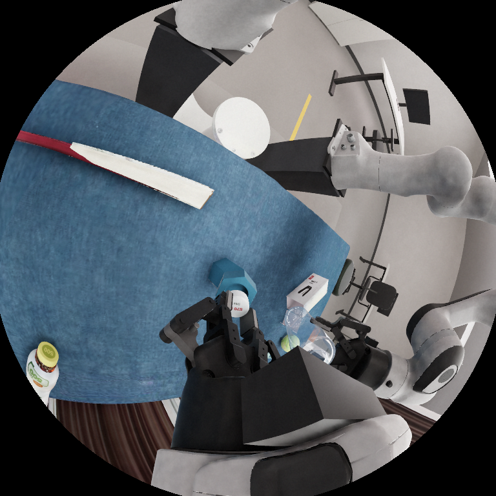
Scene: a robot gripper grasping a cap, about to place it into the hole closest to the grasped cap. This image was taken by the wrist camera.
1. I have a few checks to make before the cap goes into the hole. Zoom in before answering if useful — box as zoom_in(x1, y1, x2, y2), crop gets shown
zoom_in(190, 230, 290, 330)
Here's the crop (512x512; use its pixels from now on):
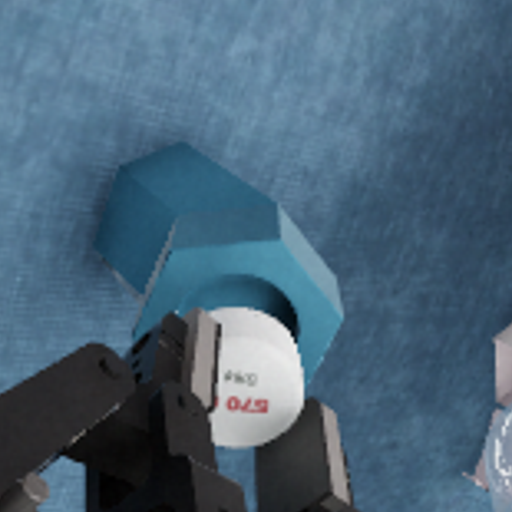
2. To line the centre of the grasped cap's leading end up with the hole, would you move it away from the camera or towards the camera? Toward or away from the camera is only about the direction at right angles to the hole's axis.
away
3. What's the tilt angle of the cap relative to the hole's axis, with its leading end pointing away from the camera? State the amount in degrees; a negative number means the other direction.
-2
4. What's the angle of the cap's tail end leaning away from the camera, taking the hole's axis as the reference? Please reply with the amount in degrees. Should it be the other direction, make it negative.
2
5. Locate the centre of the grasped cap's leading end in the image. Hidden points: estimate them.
x=235, y=361
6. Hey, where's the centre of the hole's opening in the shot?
x=236, y=330
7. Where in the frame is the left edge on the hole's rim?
x=173, y=326
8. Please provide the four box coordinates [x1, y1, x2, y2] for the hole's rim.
[174, 273, 299, 382]
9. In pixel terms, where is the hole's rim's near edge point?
x=239, y=273
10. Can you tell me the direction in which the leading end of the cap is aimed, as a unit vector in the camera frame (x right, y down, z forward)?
[-0.06, -0.25, 0.97]
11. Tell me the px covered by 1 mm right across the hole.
3.6
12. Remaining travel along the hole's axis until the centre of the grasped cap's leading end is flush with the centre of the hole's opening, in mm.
21 mm
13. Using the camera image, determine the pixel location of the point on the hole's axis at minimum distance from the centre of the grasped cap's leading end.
x=234, y=368
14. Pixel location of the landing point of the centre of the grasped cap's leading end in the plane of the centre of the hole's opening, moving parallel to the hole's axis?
x=237, y=324
